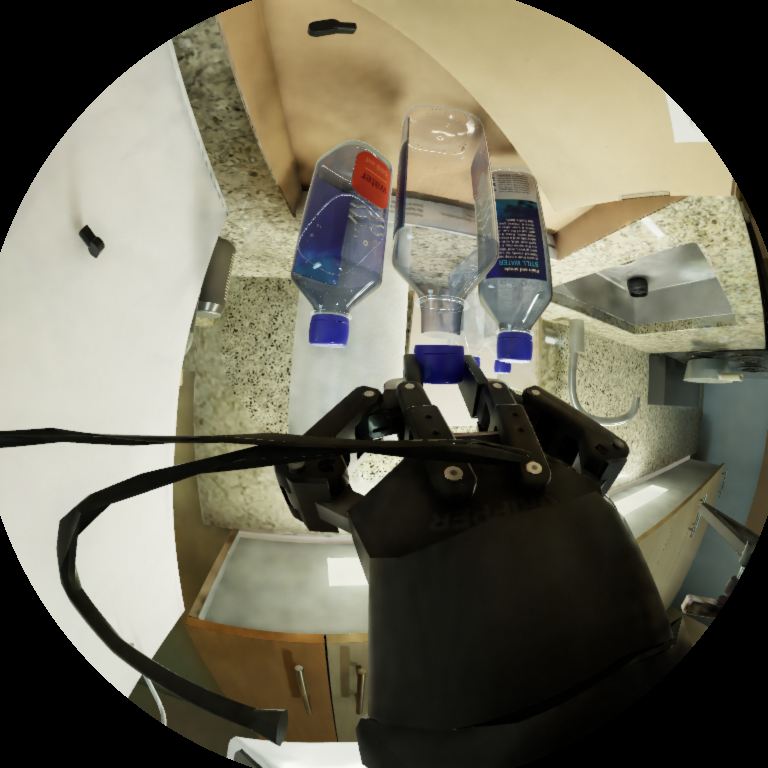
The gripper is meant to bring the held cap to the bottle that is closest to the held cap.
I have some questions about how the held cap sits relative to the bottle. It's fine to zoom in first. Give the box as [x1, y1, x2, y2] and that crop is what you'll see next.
[390, 300, 490, 400]
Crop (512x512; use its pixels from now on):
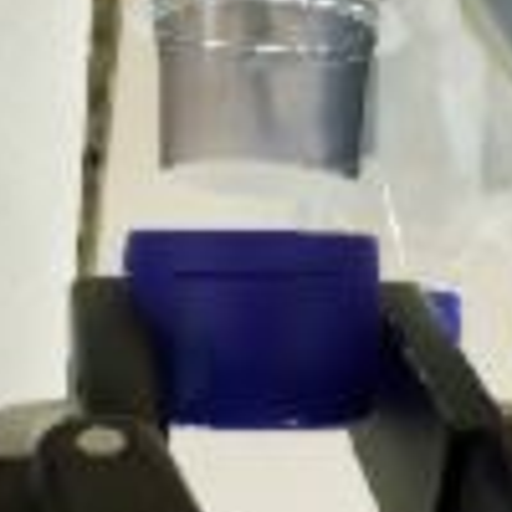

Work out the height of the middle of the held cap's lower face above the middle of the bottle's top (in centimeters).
0.56 cm

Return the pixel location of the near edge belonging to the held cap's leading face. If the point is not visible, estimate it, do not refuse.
(252, 229)

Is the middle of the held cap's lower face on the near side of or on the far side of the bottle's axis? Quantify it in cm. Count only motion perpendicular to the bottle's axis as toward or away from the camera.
Hard to tell from this view: somewhere between 0.90 cm to the near side and 0.60 cm to the far side. I'd look again from closer, or from another side.

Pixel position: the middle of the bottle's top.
(258, 181)

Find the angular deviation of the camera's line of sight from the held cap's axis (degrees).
90°

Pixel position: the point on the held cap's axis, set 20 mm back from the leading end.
(249, 404)

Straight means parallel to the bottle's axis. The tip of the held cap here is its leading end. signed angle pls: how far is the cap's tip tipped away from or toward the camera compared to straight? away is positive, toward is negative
-7°

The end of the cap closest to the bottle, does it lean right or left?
It leans left.

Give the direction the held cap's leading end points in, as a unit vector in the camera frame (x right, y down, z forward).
[0.00, -0.99, -0.13]

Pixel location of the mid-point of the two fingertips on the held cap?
(239, 350)

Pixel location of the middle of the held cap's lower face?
(251, 231)

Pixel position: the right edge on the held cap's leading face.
(378, 233)

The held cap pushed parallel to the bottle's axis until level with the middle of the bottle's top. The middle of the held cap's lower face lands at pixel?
(254, 183)
